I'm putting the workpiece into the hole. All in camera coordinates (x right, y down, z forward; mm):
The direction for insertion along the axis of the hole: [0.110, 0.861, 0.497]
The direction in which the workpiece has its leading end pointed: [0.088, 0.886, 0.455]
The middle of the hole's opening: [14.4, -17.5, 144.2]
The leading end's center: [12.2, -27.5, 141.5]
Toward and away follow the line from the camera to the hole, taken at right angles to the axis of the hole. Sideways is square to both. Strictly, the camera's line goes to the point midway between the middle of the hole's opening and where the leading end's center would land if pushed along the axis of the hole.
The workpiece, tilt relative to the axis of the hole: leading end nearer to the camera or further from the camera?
Nearer
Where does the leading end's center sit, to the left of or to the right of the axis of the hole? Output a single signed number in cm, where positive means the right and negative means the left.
-0.13
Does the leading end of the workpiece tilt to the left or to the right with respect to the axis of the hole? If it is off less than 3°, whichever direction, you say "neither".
neither
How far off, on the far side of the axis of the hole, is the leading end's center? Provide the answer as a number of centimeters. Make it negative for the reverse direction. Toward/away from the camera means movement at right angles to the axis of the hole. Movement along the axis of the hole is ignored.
0.26
